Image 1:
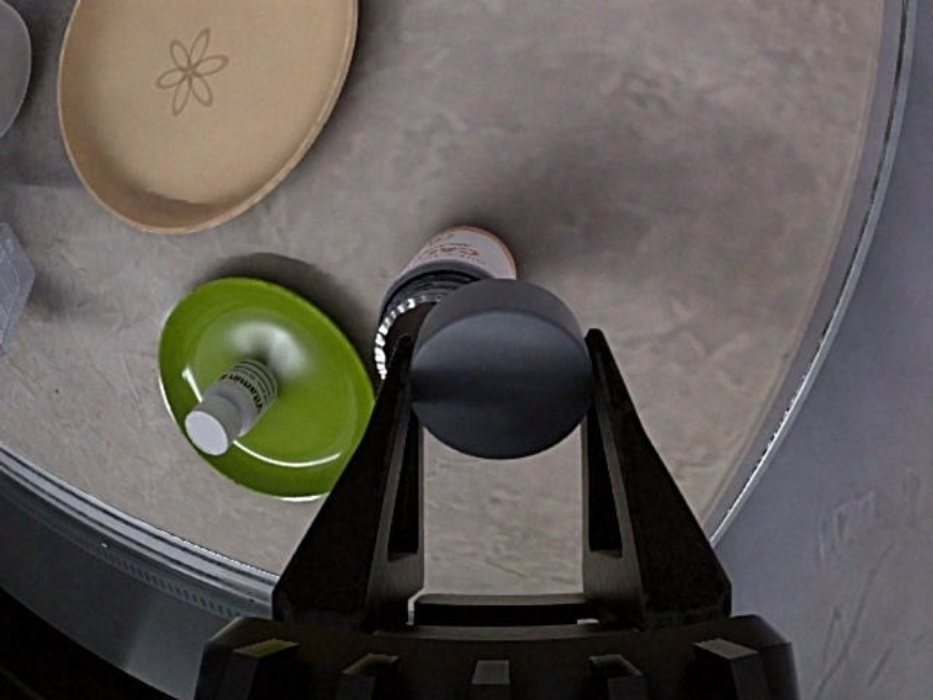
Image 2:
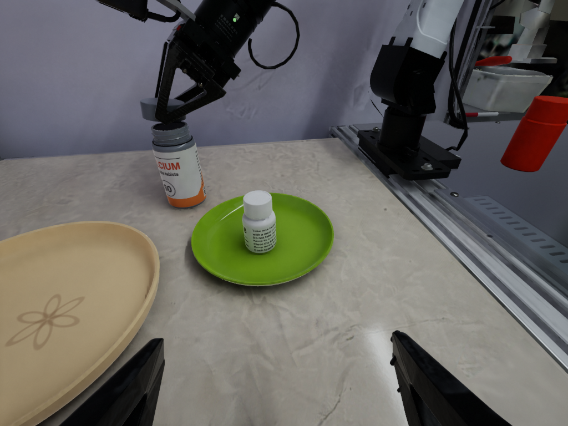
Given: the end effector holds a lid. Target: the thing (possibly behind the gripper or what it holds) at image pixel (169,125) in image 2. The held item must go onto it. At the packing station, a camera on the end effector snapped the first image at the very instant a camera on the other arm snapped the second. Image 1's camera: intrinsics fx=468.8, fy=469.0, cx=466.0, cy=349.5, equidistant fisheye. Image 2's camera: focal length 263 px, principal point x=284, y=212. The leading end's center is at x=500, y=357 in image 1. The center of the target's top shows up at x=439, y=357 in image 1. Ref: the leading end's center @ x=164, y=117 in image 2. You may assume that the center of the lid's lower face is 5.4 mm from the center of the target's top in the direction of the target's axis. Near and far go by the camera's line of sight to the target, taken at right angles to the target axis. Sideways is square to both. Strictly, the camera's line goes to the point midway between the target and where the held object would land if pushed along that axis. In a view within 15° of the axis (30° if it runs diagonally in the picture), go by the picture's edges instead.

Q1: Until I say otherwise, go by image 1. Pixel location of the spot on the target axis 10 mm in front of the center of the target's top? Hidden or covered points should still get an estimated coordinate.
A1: x=435, y=372
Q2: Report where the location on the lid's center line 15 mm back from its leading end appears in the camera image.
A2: x=500, y=387
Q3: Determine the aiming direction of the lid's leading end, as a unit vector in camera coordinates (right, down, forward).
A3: [0.06, -0.52, 0.85]
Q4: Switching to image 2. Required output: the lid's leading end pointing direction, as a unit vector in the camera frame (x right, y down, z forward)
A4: [-0.11, 0.85, 0.52]
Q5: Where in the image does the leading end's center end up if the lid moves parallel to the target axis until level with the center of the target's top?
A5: x=165, y=121
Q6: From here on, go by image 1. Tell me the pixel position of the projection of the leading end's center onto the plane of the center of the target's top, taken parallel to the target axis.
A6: x=500, y=349
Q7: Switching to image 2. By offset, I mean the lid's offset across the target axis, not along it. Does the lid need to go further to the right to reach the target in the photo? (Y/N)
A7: Y
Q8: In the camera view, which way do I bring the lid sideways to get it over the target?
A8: To the right
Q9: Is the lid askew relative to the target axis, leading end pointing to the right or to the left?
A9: Left
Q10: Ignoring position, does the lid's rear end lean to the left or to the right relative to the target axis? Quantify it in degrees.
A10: Right, 8 deg
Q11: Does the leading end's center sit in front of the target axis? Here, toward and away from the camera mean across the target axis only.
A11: No
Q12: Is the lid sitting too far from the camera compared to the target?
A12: Yes
